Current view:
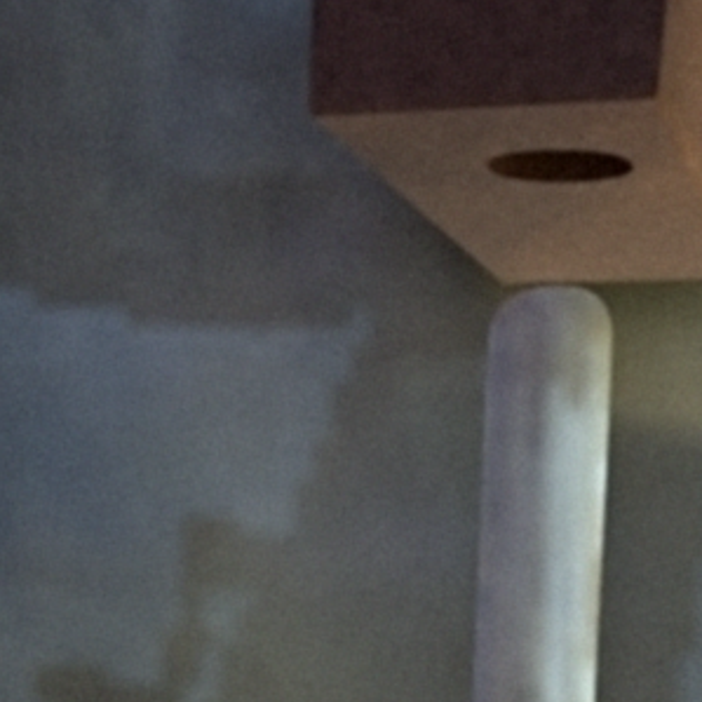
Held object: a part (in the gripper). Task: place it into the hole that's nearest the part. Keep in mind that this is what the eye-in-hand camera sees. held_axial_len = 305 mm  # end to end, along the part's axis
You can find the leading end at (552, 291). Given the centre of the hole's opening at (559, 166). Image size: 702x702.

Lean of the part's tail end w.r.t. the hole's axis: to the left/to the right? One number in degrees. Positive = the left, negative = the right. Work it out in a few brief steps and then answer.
Leading end at (552, 291)
20 mm back along its center line: (543, 521)
If it were straight, that would be at (533, 526)
The difference has a component of 9.9 px to the right
At about 10.75 px/mm, that's 9.9 / 10.75 = 0.9 mm
Its tail end leans asin(0.9 / 20) = 3° that way, so its leading end points to the left
Answer: -3
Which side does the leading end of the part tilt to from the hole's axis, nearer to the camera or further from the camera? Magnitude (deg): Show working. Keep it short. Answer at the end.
If it were straight, the part would be seen about 80° from end-on
It's seen about 71° from end-on
Its tail end leans 80 - 71 = 9° nearer to the camera, so its leading end points further from the camera
Answer: 9° further
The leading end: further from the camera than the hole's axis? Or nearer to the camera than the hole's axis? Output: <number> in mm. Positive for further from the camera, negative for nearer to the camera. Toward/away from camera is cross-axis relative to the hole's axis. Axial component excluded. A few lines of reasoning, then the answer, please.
Leading end at (552, 291), hole at (559, 166)
Gap along the axis ≈ 10.5 mm
Pushed straight in, it lands at (563, 159)
Its miss has a component of 7.1 px nearer to the camera
Scale that way ≈ 3.04 px/mm
Offset = 7.1 / 3.04 = 2.3 mm
Answer: -2.3
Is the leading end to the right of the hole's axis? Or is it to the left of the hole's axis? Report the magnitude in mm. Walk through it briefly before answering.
Leading end at (552, 291), hole at (559, 166)
Gap along the axis ≈ 10.5 mm
Pushed straight in, it lands at (563, 159)
Its miss has a component of 3.2 px to the right
Scale that way ≈ 11.25 px/mm
Offset = 3.2 / 11.25 = 0.3 mm
Answer: 0.3 mm right
